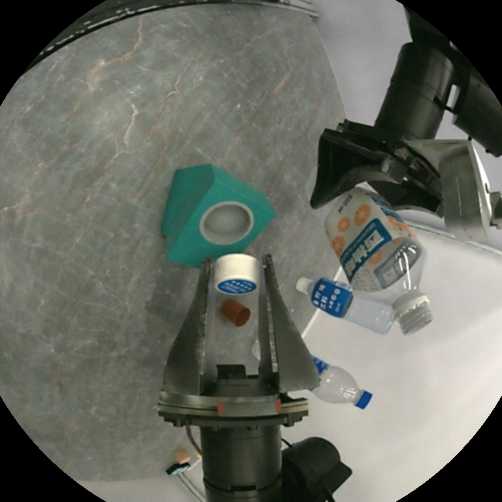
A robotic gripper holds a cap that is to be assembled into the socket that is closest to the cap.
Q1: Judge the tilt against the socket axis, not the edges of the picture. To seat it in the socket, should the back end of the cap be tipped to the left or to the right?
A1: right
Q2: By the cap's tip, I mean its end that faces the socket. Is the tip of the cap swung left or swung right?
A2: It's swung right.
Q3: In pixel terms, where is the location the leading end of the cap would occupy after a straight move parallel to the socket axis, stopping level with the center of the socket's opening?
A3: (230, 241)
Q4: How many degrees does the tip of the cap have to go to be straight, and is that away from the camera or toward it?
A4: 9.1°, away from the camera
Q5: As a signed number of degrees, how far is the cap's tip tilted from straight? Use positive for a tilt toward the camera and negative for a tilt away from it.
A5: +9.1°
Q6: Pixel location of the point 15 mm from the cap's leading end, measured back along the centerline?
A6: (237, 286)
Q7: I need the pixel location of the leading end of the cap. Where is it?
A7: (237, 265)
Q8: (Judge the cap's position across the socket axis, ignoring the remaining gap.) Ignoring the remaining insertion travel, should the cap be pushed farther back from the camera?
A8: No.
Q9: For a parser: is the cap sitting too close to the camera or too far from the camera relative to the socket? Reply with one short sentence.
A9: It is too far from the camera.
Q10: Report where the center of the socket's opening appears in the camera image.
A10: (227, 224)
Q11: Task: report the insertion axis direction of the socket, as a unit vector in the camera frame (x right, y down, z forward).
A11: [-0.25, -0.71, 0.66]
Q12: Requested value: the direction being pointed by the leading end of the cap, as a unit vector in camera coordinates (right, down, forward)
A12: [-0.03, -0.84, 0.54]
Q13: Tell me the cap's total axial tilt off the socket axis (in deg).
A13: 16.6°
